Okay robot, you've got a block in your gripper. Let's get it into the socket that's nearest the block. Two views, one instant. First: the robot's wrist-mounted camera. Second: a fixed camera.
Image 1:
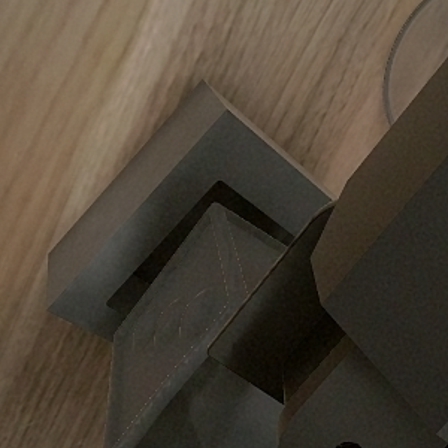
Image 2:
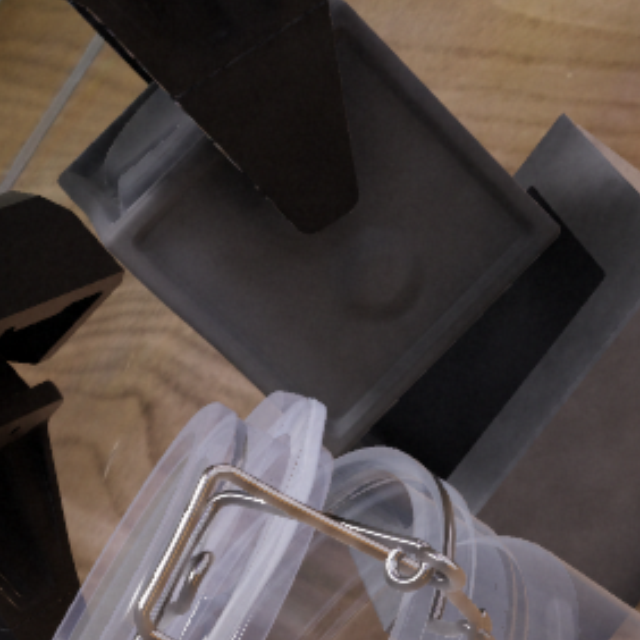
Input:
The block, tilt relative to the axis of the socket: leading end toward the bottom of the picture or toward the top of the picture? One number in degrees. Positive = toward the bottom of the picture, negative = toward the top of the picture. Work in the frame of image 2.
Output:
9
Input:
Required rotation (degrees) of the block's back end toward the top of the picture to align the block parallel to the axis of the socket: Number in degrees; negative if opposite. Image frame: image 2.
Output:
-9
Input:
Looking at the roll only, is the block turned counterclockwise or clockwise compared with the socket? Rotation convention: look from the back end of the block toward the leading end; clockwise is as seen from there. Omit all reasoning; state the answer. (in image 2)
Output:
counterclockwise
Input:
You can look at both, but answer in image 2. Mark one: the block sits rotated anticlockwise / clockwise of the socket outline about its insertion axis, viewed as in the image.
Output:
anticlockwise
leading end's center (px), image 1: (233, 308)
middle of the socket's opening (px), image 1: (223, 282)
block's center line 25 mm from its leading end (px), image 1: (245, 357)
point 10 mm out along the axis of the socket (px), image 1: (230, 300)
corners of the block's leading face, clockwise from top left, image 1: (213, 199), (347, 283), (249, 401), (112, 334)
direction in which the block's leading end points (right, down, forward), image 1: [-0.18, -0.35, 0.92]
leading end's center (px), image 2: (410, 311)
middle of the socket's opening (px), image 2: (471, 351)
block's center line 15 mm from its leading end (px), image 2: (352, 253)
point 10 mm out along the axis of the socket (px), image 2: (427, 320)
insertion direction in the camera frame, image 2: [0.73, 0.50, 0.46]
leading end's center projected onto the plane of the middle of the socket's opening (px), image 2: (468, 352)
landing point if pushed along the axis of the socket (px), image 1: (223, 284)
